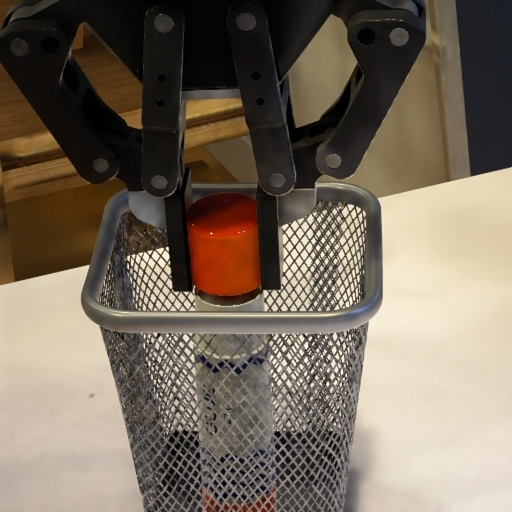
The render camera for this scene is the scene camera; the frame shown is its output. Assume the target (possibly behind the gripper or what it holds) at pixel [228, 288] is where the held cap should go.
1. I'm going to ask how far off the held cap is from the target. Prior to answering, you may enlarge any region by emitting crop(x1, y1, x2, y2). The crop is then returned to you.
crop(140, 180, 310, 350)
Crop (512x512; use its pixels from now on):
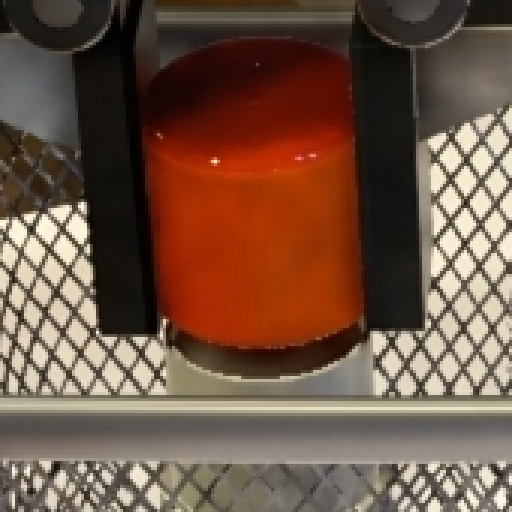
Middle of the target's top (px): (267, 328)
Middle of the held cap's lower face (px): (269, 278)
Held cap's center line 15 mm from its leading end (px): (260, 168)
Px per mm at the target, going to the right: 8.9
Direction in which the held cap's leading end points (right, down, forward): [0.06, 0.82, 0.58]
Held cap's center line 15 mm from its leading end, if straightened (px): (263, 160)
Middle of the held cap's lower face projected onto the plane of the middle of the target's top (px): (271, 309)
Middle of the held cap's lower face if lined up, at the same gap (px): (266, 296)

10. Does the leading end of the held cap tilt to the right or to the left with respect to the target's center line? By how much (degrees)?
1° right

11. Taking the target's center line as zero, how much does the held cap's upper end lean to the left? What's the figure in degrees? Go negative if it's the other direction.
1

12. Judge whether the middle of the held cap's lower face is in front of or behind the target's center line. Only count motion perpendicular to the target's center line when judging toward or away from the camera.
Behind

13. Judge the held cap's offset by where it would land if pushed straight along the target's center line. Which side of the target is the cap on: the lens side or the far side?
the far side

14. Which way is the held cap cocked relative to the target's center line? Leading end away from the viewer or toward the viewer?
Away

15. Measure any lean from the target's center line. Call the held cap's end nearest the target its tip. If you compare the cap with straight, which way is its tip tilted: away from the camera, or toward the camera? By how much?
Away from the camera, 6 degrees
